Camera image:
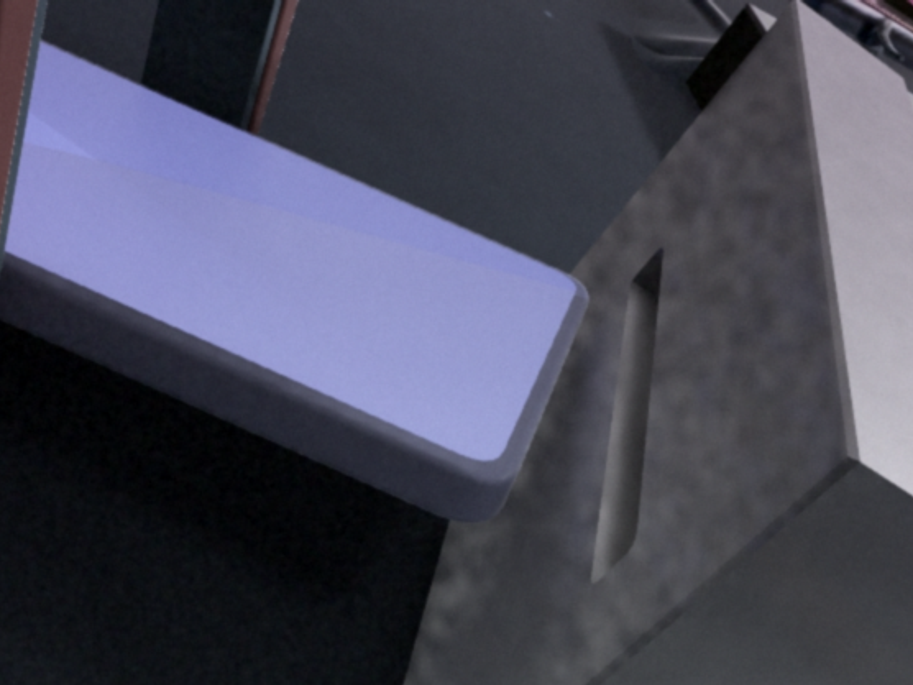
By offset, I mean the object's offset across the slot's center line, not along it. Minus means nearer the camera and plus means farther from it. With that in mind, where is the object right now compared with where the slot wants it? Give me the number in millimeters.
+9 mm

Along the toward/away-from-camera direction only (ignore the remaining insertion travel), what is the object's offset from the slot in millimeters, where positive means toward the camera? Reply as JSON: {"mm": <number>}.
{"mm": -9}

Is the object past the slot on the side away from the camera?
Yes

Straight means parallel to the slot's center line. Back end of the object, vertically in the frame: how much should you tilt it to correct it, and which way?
7.9°, up

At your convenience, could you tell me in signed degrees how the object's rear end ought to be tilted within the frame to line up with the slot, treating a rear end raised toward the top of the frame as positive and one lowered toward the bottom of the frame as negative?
+7.9°

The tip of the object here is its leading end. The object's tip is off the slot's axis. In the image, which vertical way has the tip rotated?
Up

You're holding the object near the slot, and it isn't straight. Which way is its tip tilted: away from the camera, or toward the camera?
toward

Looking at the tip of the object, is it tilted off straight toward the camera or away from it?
Toward

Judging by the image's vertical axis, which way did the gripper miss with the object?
Down
